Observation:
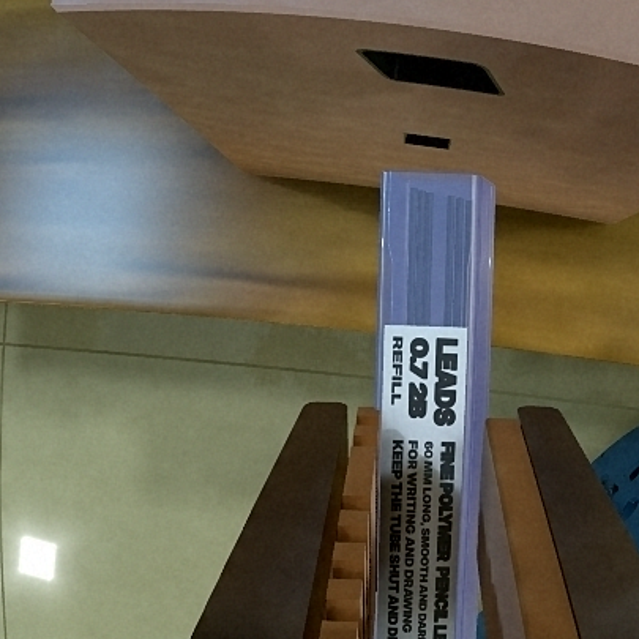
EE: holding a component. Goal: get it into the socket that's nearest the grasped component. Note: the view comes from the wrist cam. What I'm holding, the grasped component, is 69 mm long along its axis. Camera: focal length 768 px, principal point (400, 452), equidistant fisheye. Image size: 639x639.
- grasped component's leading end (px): (440, 177)
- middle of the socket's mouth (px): (433, 72)
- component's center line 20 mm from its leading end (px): (433, 393)
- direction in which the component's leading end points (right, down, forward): [0.03, -0.99, -0.16]
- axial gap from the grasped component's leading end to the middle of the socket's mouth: 10.8 mm
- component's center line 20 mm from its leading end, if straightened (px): (410, 391)
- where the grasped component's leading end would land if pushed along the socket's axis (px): (455, 68)
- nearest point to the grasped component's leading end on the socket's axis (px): (418, 178)
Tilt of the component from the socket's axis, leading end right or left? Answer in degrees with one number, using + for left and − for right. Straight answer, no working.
6
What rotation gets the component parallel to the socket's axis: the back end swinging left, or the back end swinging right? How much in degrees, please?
6° left
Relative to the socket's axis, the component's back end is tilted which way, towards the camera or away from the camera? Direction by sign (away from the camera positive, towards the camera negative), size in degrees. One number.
-1
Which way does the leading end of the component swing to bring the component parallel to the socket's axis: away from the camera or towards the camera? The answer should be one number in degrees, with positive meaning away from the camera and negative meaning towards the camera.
-1
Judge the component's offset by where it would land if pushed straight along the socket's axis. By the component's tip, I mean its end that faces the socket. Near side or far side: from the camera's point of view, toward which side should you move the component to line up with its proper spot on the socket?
Far side
